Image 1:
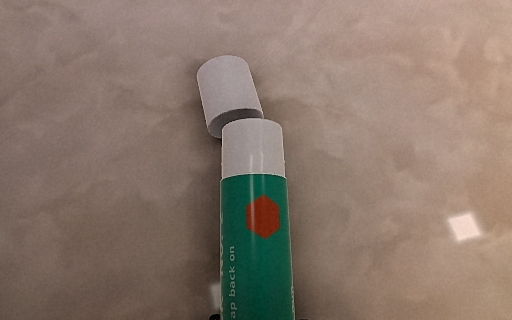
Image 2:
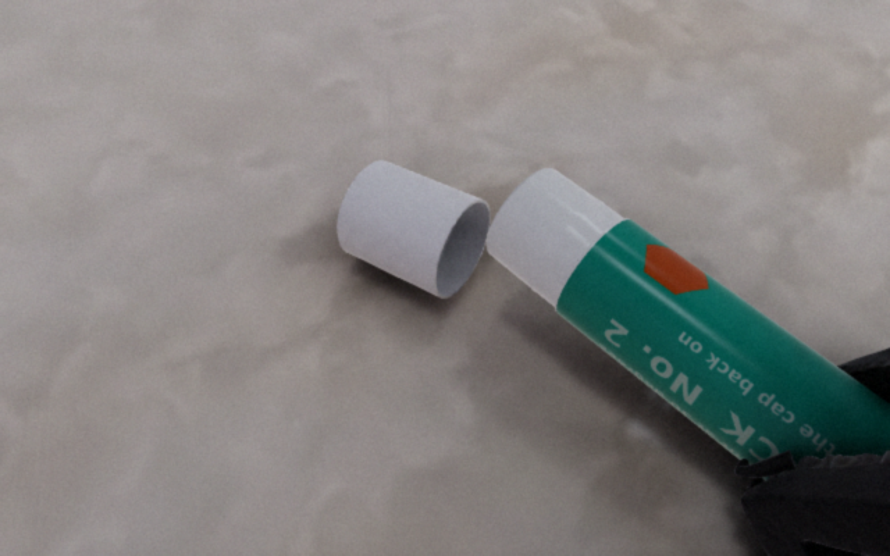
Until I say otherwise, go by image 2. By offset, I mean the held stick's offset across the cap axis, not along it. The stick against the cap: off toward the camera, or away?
toward the camera
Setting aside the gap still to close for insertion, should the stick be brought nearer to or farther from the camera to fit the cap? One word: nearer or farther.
farther
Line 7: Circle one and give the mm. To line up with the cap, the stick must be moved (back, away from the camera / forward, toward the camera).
Back, away from the camera, 7 mm
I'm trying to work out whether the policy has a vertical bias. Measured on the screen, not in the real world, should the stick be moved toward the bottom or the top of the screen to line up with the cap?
Bottom
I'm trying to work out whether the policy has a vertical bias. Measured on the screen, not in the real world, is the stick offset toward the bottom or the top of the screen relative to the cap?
Top
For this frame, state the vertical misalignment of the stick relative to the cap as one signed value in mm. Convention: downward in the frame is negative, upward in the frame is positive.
+10 mm
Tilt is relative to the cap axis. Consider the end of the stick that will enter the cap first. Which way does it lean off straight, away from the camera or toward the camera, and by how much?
Away from the camera, 2°
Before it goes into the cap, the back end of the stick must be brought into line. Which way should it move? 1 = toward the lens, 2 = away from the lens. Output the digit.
2
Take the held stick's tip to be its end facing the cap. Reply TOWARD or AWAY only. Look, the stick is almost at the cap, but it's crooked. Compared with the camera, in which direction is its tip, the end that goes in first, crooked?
AWAY
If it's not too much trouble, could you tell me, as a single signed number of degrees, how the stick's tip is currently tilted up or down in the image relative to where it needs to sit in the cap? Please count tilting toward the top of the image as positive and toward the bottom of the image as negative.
+14°
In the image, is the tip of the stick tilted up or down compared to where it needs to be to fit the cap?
up
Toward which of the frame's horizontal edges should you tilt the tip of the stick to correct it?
Toward the bottom edge
